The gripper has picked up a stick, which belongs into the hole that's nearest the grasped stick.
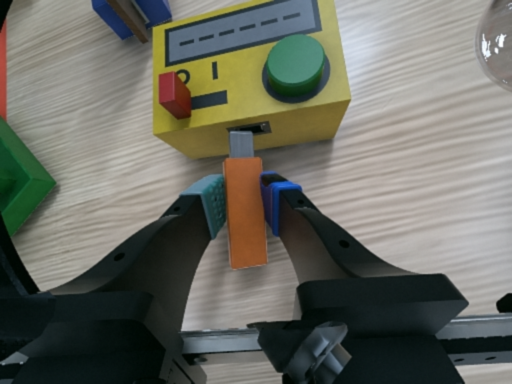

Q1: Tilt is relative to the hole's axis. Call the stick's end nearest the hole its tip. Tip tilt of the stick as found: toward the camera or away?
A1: As found, the tip is tilted 13° toward the camera.
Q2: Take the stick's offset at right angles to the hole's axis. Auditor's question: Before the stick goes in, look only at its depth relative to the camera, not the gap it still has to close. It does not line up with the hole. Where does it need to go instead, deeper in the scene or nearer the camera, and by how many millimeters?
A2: Deeper in the scene, 8.3 mm
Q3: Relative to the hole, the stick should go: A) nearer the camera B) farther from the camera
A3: B
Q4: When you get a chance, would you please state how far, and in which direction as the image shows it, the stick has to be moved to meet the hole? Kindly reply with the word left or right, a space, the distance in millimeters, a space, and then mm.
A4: right 5.3 mm
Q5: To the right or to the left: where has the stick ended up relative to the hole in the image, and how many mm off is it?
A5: To the left, 5.3 mm
